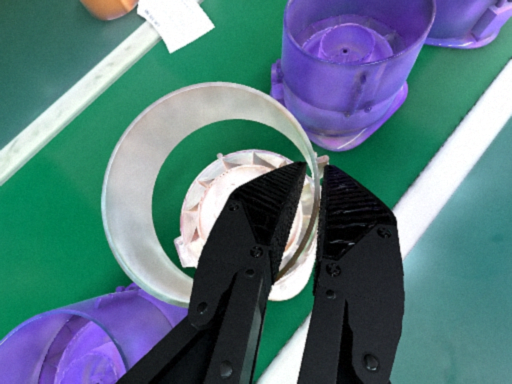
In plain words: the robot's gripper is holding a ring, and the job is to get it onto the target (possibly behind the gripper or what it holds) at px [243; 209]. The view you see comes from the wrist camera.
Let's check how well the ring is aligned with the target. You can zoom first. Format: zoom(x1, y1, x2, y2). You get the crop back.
zoom(70, 70, 360, 360)
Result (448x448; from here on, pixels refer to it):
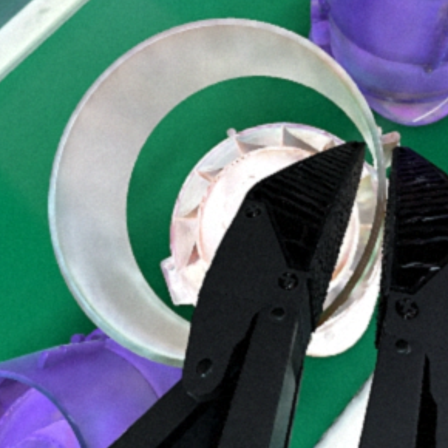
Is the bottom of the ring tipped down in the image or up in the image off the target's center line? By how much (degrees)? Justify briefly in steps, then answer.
Bottom at [245, 199]
30 mm back along its center line: [222, 188]
If it were straight, that would be at [224, 178]
The difference has a component of 10.2 px down in the image
At about 2.47 px/mm, that's 10.2 / 2.47 = 4.1 mm
Its upper end leans asin(4.1 / 30) = 8° that way, so its bottom points up in the image
Answer: Up, 8°
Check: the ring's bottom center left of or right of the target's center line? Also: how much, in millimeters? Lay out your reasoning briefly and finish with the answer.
Bottom at [245, 199], target at [267, 215]
Gap along the axis ≈ 21.8 mm
Pushed straight on, it lands at [256, 210]
Its miss has a component of 11.4 px left
Scale that way ≈ 1.87 px/mm
Offset = 11.4 / 1.87 = 6.1 mm
Answer: Left, 6.1 mm
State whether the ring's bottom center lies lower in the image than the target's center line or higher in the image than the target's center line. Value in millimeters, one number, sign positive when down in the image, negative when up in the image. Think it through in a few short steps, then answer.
Bottom at [245, 199], target at [267, 215]
Gap along the axis ≈ 21.8 mm
Pushed straight on, it lands at [256, 210]
Its miss has a component of 5.4 px up in the image
Scale that way ≈ 1.87 px/mm
Offset = 5.4 / 1.87 = 2.9 mm
Answer: -2.9
